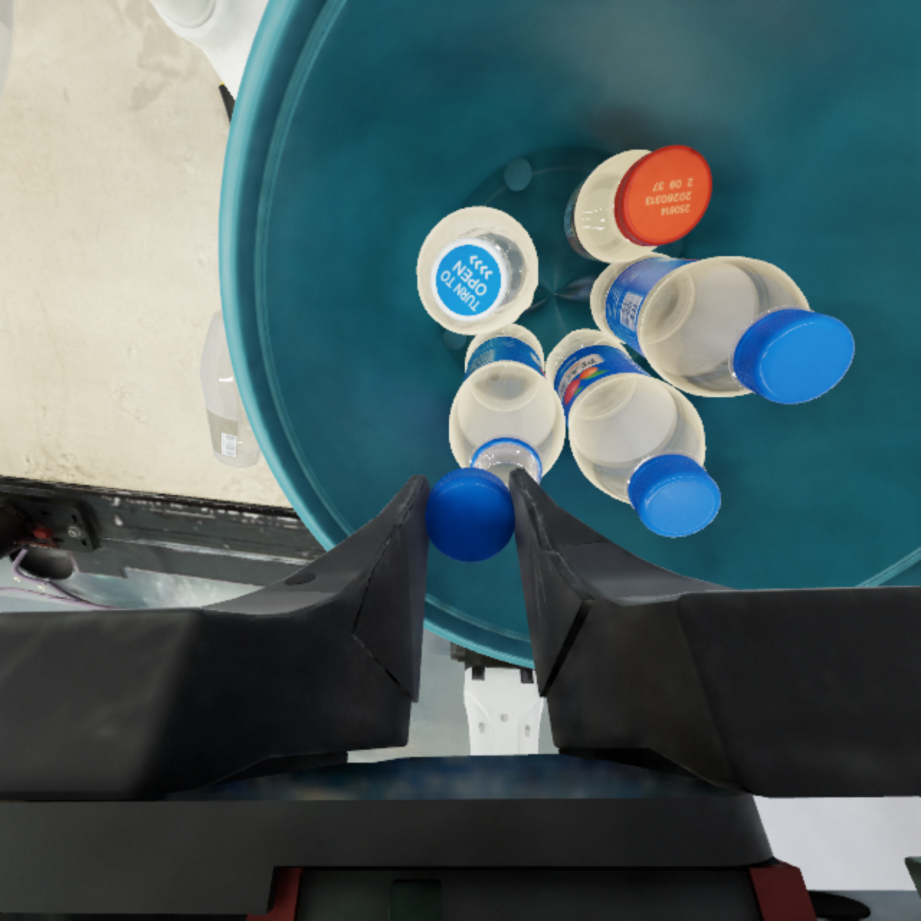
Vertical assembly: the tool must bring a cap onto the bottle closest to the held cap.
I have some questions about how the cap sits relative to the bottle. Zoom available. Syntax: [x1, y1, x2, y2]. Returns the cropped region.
[370, 410, 590, 630]
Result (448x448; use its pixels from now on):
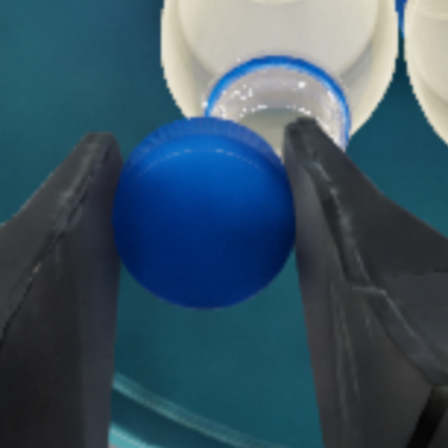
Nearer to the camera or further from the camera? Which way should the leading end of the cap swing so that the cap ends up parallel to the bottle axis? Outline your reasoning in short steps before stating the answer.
Leading end at [203, 201]
10 mm back along its center line: [204, 221]
If it were straight, that would be at [199, 235]
The difference has a component of 12.4 px nearer to the camera
At about 5.08 px/mm, that's 12.4 / 5.08 = 2.4 mm
Its tail end leans asin(2.4 / 10) = 14° that way, so its leading end points further from the camera
Final answer: Nearer
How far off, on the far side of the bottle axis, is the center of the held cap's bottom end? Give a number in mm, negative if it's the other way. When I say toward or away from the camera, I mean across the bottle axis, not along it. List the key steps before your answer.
Leading end at [203, 201], bottle at [276, 157]
Gap along the axis ≈ 21.3 mm
Pushed straight on, it lands at [211, 141]
Its miss has a component of 12.2 px nearer to the camera
Scale that way ≈ 4.43 px/mm
Offset = 12.2 / 4.43 = 2.8 mm
Final answer: -2.8
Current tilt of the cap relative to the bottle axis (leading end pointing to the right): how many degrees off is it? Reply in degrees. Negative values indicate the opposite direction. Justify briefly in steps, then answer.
Leading end at [203, 201]
10 mm back along its center line: [204, 221]
If it were straight, that would be at [199, 235]
The difference has a component of 4.0 px to the right
At about 6.15 px/mm, that's 4.0 / 6.15 = 0.7 mm
Its tail end leans asin(0.7 / 10) = 4° that way, so its leading end points to the left
Final answer: -4
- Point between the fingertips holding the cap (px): [198, 116]
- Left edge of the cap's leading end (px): [116, 197]
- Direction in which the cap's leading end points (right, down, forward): [0.02, -0.22, 0.98]
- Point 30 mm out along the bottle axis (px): [277, 249]
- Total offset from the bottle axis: 13.2 mm
